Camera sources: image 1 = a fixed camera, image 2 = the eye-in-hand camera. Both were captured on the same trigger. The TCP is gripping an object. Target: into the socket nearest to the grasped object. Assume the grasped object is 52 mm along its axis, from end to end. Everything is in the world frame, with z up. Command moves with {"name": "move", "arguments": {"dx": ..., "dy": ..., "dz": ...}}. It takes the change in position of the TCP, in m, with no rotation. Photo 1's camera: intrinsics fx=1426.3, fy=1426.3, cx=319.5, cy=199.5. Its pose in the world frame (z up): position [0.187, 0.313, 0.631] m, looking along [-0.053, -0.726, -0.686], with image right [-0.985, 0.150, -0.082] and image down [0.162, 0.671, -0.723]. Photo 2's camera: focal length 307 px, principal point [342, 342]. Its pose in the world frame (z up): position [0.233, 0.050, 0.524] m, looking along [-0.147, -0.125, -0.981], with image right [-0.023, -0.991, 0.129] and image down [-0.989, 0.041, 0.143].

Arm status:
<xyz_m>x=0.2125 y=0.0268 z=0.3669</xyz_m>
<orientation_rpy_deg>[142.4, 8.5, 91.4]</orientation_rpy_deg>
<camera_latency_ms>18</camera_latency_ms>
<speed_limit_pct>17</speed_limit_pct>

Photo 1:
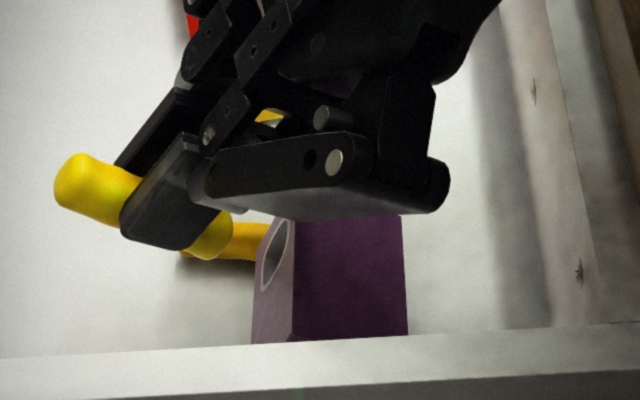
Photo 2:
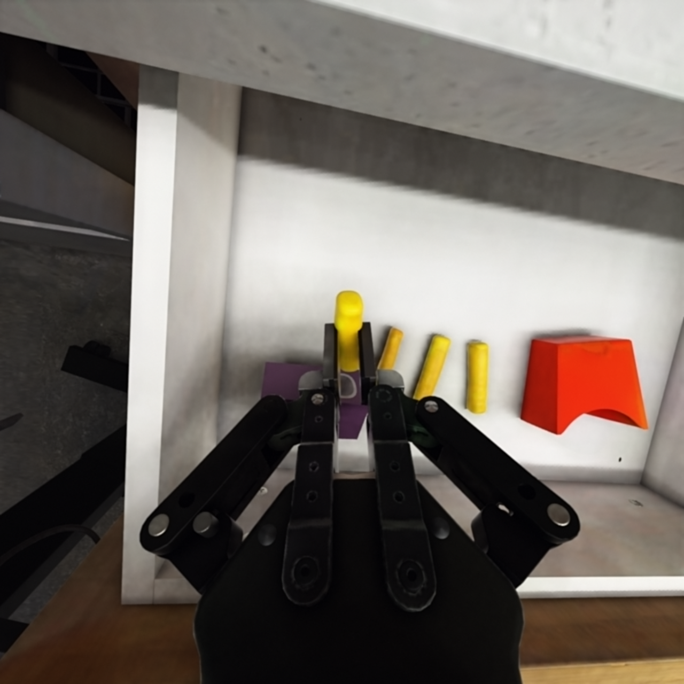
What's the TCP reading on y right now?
0.0268

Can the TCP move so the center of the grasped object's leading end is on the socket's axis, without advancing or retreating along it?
{"name": "move", "arguments": {"dx": -0.0010, "dy": 0.0026, "dz": 0.0027}}
